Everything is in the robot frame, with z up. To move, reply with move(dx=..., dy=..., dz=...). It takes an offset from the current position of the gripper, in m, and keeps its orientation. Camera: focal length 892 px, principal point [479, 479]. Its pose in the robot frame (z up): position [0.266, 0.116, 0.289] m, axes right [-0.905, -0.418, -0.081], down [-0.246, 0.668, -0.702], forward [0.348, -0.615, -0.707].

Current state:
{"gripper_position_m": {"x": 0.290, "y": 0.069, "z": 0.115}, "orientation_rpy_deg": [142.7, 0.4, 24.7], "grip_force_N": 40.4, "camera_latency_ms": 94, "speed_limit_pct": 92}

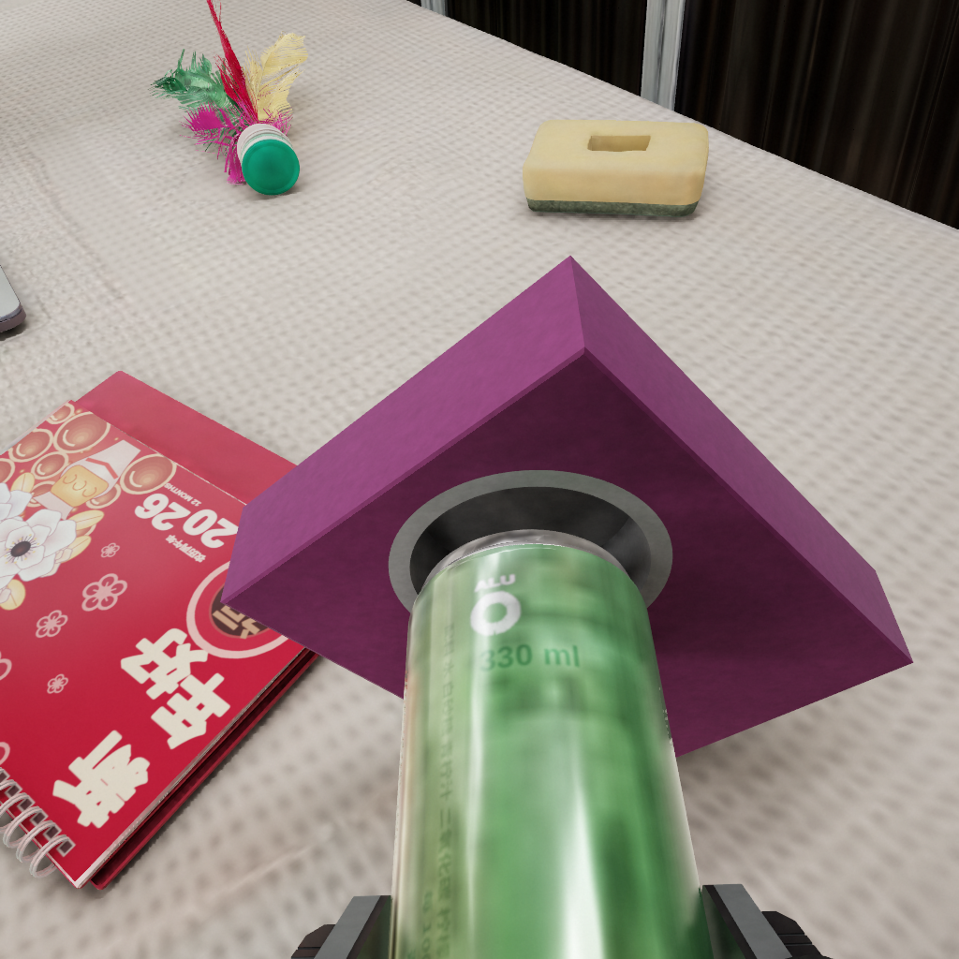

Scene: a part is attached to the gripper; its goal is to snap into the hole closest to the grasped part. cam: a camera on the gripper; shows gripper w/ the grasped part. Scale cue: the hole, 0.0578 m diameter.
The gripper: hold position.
move(dx=0.000, dy=0.000, dz=0.000)
